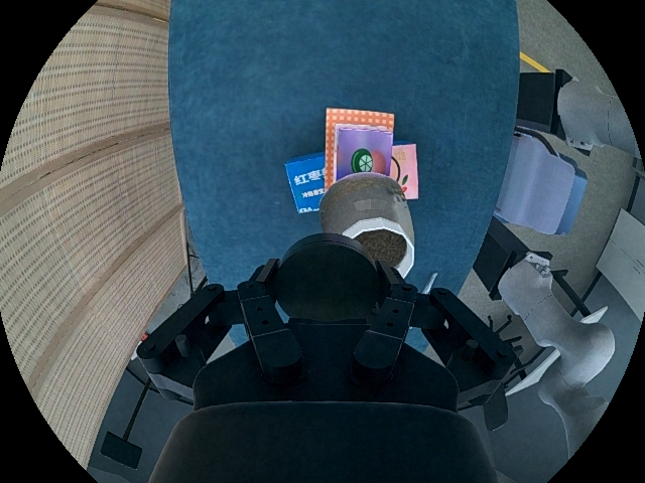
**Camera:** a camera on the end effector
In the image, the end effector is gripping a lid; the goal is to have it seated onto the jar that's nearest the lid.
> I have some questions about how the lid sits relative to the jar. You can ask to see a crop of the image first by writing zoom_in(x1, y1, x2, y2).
zoom_in(200, 130, 470, 400)
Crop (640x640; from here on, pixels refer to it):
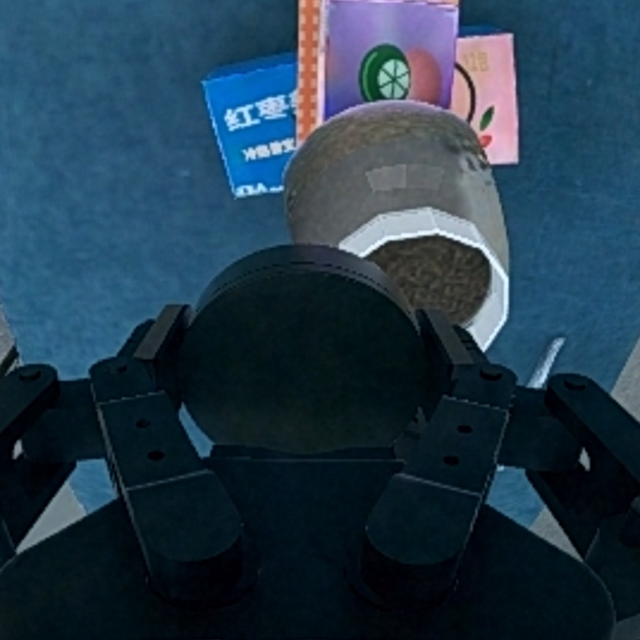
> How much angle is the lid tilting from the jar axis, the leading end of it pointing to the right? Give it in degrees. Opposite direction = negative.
-2
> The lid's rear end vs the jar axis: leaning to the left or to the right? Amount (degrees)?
right, 2°
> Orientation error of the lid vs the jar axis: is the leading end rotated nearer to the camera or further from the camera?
further
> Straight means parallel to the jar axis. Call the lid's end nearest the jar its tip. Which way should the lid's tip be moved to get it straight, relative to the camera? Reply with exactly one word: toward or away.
toward
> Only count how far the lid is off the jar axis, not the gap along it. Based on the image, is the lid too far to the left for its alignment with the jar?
Yes
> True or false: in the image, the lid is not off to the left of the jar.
False
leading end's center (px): (302, 350)
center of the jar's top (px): (418, 313)
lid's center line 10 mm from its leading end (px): (302, 370)
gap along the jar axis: 14.6 mm
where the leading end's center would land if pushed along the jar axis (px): (303, 318)
